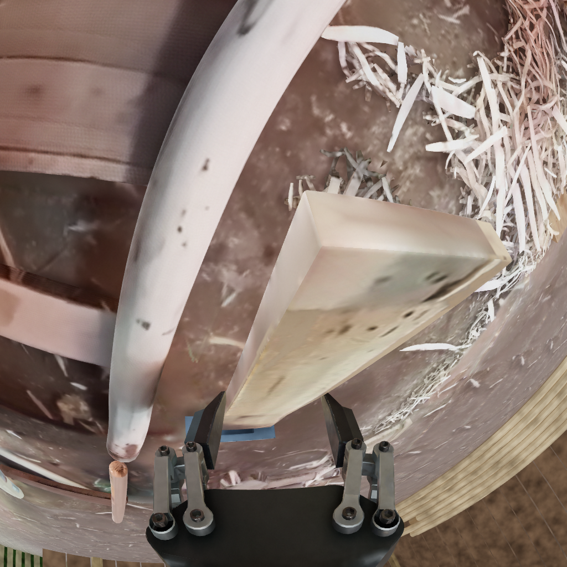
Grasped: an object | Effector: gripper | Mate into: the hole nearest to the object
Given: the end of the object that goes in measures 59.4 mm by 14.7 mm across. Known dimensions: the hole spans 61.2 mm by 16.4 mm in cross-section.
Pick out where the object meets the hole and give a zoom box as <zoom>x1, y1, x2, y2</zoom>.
<zoom>160, 330, 330, 500</zoom>
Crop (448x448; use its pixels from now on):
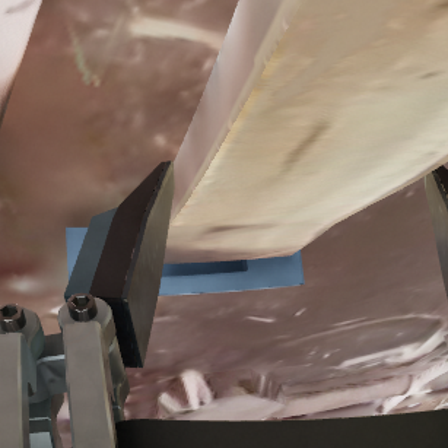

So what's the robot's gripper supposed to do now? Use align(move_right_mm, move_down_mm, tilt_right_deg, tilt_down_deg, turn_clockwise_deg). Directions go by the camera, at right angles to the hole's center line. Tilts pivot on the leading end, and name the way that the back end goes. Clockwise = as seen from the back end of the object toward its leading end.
align(-18.5, 6.0, -1, 2, 0)

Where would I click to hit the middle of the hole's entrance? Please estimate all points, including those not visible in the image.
(176, 258)

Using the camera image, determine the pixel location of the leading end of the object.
(222, 245)

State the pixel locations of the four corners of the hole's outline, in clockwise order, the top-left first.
(105, 241), (244, 236), (248, 271), (108, 278)

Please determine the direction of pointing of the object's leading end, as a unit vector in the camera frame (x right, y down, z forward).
[-0.25, 0.55, 0.80]

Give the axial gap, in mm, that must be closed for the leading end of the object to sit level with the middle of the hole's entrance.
Unclear when looking along the axis: probably 0 to 24 mm. A side view would settle it.

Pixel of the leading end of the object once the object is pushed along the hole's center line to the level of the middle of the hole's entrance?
(219, 247)

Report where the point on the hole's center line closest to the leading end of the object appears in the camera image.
(178, 256)
